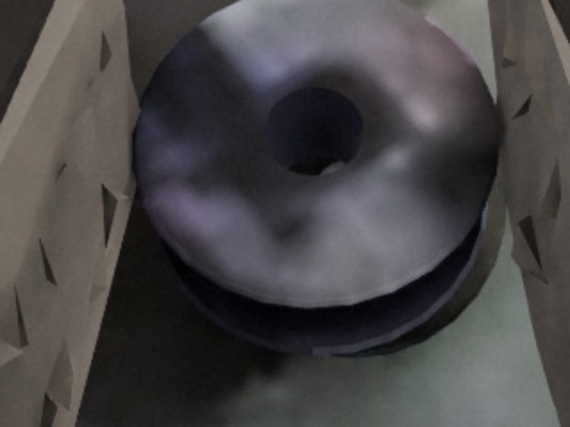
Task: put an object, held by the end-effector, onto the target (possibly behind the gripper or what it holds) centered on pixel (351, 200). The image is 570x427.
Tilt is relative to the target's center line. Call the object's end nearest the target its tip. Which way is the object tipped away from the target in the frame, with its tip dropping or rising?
dropping
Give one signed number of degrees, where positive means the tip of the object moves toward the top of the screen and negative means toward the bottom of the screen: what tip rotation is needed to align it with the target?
18
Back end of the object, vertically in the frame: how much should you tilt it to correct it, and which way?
18°, down
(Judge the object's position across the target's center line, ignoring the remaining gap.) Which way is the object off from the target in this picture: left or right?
left
